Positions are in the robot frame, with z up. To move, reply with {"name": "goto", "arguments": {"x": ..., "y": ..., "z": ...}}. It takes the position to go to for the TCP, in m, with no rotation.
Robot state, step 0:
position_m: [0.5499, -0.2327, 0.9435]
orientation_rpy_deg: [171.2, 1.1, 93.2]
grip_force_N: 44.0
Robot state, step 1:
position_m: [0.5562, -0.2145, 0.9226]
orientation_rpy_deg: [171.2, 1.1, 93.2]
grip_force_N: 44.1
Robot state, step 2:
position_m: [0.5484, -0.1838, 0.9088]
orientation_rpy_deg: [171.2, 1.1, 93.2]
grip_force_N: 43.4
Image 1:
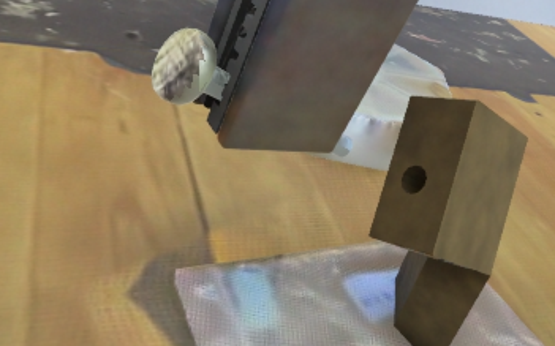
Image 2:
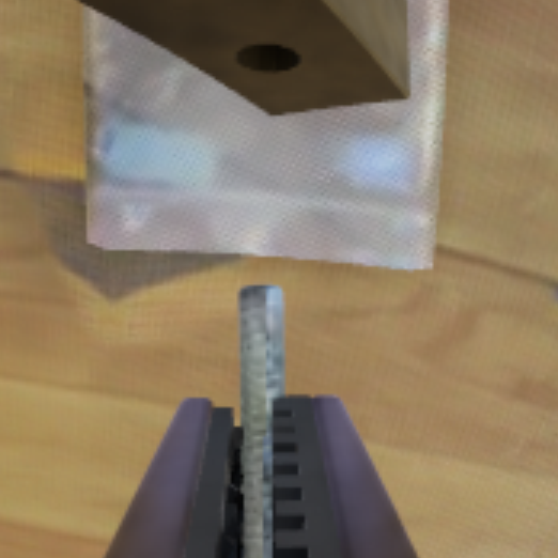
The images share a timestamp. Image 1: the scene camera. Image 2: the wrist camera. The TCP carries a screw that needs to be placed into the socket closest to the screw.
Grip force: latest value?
43.4 N
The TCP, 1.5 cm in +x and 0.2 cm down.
{"name": "goto", "arguments": {"x": 0.5634, "y": -0.1838, "z": 0.9068}}
